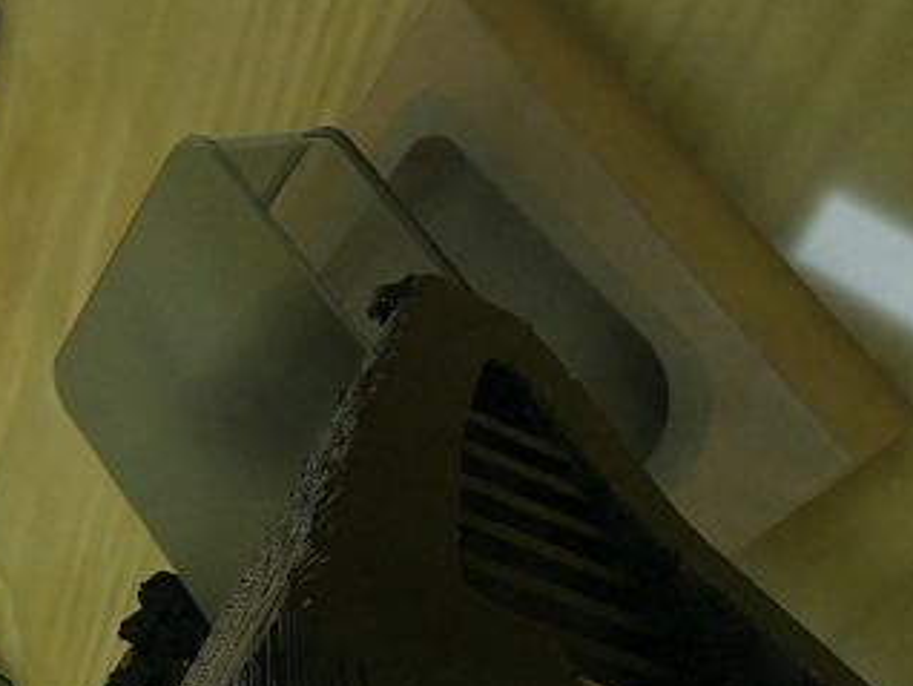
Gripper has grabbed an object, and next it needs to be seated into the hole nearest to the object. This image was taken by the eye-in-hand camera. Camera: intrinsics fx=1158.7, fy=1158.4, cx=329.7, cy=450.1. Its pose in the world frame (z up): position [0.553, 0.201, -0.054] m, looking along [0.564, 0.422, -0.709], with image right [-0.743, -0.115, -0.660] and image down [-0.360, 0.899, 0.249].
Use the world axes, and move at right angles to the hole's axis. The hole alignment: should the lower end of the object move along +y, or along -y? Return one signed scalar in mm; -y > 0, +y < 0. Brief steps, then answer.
Move toward the bottom of the picture ≈ 0.3 mm, along [-0.56, 0.83, 0.00]
Move to the far side ≈ 7.7 mm, along [0.83, 0.56, 0.00]
y: 0.3 × 0.83 + 7.7 × 0.56 = 4.6 mm
Answer: -4.6
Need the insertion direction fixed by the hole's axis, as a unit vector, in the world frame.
[0.00, 0.00, -1.00]
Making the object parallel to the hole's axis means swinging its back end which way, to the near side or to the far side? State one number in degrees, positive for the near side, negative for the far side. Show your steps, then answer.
Leading end at (362, 401)
20 mm back along its center line: (260, 438)
If it were straight, that would be at (257, 437)
The difference has a component of 2.1 px to the near side
At about 5.52 px/mm, that's 2.1 / 5.52 = 0.4 mm
Its back end leans asin(0.4 / 20) = 1° that way, so its leading end points to the far side
Answer: -1
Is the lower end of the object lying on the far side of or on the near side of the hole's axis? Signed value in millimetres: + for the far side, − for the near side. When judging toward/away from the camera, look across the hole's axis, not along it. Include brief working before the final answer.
Leading end at (362, 401), hole at (459, 370)
Gap along the axis ≈ 32.2 mm
Pushed straight in, it lands at (496, 355)
Its miss has a component of 40.0 px to the near side
Scale that way ≈ 5.2 px/mm
Offset = 40.0 / 5.2 = 7.7 mm
Answer: -7.7
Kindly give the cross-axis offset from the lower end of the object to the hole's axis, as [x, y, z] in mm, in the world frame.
[6.2, 4.6, 0.0]
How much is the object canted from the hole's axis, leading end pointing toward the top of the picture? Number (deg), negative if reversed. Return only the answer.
1
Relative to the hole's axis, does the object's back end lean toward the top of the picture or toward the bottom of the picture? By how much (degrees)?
1° down
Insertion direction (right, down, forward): [0.66, -0.25, 0.71]
